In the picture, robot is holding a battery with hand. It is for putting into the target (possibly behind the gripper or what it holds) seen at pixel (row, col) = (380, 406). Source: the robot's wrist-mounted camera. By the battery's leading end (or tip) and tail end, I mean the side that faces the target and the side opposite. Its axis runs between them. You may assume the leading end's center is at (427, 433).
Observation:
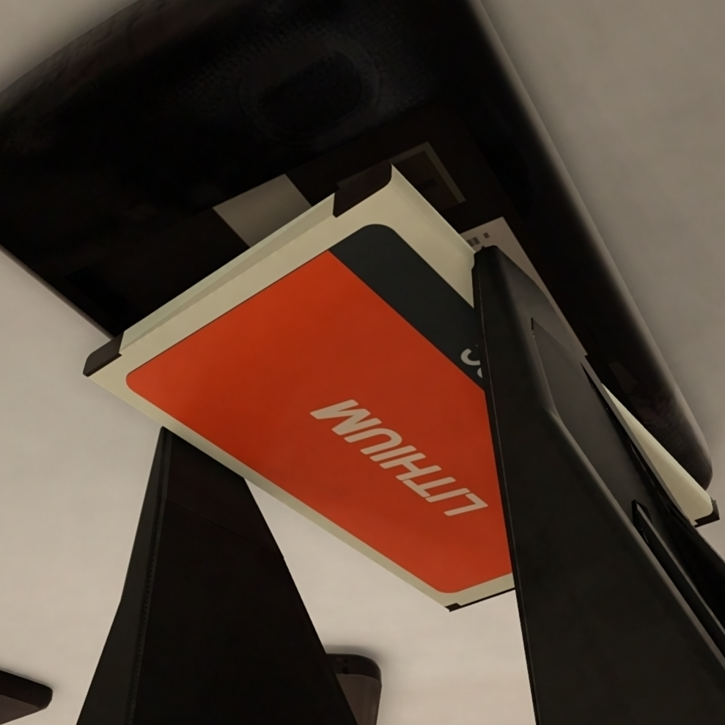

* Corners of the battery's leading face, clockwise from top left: (87, 355), (388, 156), (716, 500), (449, 594)
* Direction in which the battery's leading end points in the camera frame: [0.03, -0.79, 0.62]
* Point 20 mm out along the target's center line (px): (412, 492)
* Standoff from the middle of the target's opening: 6.9 mm
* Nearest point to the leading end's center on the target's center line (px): (408, 417)
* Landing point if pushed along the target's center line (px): (424, 397)
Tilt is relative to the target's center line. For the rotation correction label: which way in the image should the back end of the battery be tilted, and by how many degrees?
Right, 3°
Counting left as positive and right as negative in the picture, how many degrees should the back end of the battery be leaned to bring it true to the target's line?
-3°
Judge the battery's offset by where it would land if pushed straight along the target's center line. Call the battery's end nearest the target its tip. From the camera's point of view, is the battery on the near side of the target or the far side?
The far side.
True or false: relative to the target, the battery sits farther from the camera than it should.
True
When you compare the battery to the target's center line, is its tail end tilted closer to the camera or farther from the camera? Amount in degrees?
Closer, 4 deg
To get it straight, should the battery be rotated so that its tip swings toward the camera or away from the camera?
Toward the camera
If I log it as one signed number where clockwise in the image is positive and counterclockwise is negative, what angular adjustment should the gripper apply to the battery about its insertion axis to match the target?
10°
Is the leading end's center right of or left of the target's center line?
Right
